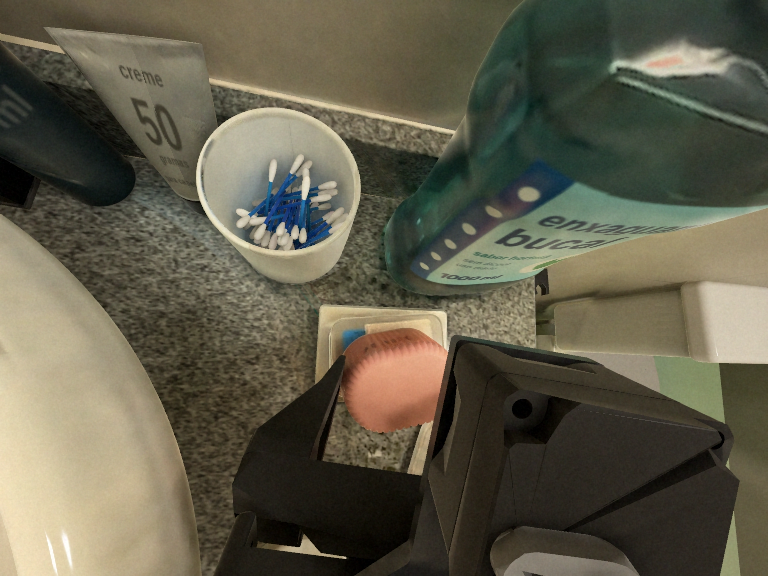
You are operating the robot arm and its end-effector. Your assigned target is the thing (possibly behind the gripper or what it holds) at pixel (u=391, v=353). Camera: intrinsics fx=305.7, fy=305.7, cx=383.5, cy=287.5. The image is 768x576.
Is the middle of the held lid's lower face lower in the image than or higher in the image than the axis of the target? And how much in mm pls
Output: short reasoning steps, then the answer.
Leading end at (389, 367), target at (391, 353)
Gap along the axis ≈ 4.0 mm
Pushed straight on, it lands at (388, 367)
Its miss has a component of 13.2 px down in the image
Scale that way ≈ 1.54 px/mm
Offset = 13.2 / 1.54 = 8.6 mm
Answer: Lower, 8.6 mm
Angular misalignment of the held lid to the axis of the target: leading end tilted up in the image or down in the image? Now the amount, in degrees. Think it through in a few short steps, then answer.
Leading end at (389, 367)
30 mm back along its center line: (402, 381)
If it were straight, that would be at (401, 372)
The difference has a component of 8.9 px down in the image
At about 1.87 px/mm, that's 8.9 / 1.87 = 4.8 mm
Its back end leans asin(4.8 / 30) = 9° that way, so its leading end points up in the image
Answer: Up, 9 degrees
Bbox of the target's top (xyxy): [331, 313, 448, 398]
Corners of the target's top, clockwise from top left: (331, 317), (442, 313), (448, 388), (333, 398)
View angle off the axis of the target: 13 degrees
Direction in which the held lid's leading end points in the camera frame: [-0.22, 0.00, 0.98]
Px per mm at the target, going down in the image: 1.5
